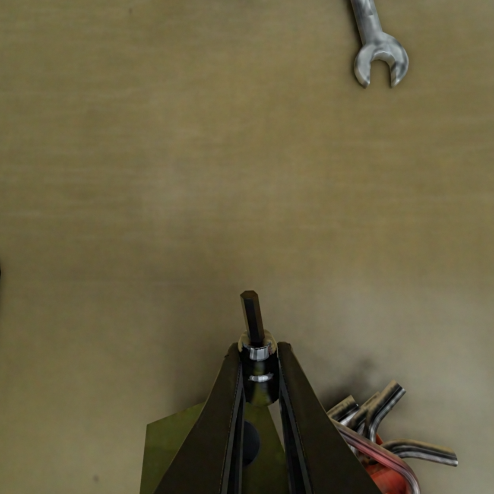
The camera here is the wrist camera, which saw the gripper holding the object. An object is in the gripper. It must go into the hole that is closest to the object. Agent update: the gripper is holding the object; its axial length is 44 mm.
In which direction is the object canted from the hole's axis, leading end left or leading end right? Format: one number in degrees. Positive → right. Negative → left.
-1
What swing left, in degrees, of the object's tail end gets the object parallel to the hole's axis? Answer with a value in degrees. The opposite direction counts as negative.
1
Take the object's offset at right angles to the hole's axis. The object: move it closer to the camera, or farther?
Closer
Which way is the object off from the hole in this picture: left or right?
right
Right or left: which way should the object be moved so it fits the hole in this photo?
left
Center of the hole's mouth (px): (237, 441)
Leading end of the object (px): (260, 388)
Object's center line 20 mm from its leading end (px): (256, 348)
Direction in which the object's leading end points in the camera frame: [0.10, 0.95, 0.29]
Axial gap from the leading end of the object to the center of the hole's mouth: 17.8 mm
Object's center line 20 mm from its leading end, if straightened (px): (255, 349)
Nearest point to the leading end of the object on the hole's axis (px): (231, 409)
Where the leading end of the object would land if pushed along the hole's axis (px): (264, 418)
